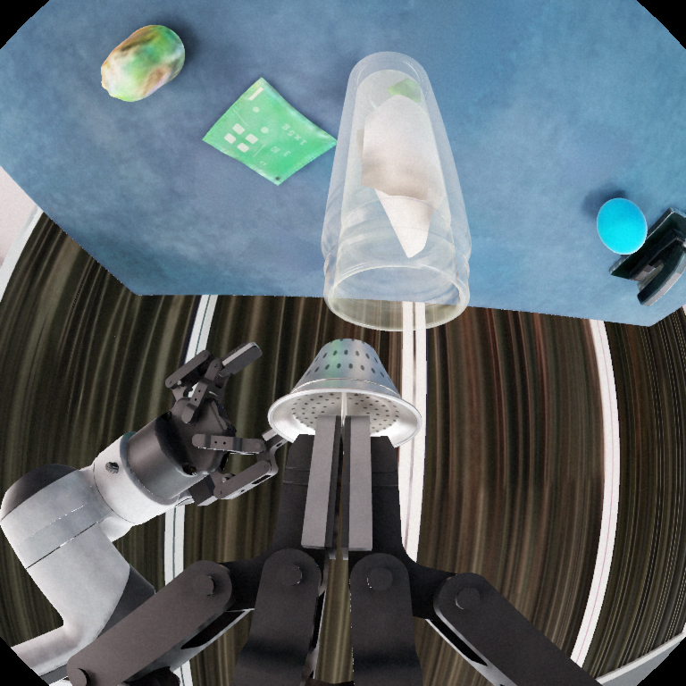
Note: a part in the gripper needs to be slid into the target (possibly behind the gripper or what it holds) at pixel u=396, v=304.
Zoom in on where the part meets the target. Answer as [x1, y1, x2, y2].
[210, 210, 550, 550]
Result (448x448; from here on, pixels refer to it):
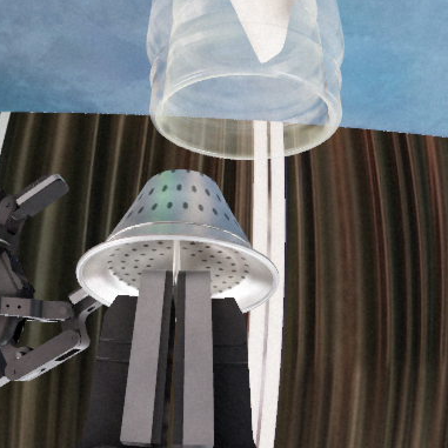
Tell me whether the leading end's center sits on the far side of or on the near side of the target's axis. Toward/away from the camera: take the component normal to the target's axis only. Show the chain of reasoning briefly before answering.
Leading end at (181, 193), target at (245, 124)
Gap along the axis ≈ 22.3 mm
Pushed straight in, it lands at (187, 119)
Its miss has a component of 2.5 px to the near side
Scale that way ≈ 1.63 px/mm
Offset = 2.5 / 1.63 = 1.5 mm
Answer: near side
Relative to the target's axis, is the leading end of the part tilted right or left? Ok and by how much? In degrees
3° left
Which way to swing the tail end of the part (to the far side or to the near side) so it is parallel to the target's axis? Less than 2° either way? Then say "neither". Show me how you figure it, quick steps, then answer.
If it were straight, the part would be seen about 73° from end-on
It's seen about 53° from end-on
Its tail end leans 73 - 53 = 20° to the near side, so its leading end points to the far side
Answer: far side
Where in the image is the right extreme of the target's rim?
(328, 129)
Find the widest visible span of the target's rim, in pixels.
170
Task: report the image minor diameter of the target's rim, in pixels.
81
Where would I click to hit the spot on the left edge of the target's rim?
(160, 120)
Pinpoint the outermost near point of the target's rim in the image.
(254, 76)
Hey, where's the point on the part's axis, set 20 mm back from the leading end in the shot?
(178, 261)
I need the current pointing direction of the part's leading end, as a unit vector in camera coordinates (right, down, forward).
[0.05, -0.77, 0.64]
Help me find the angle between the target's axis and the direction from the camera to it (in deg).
62
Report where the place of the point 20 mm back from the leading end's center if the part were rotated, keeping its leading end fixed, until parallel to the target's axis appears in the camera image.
(175, 269)
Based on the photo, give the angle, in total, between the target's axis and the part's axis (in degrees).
20
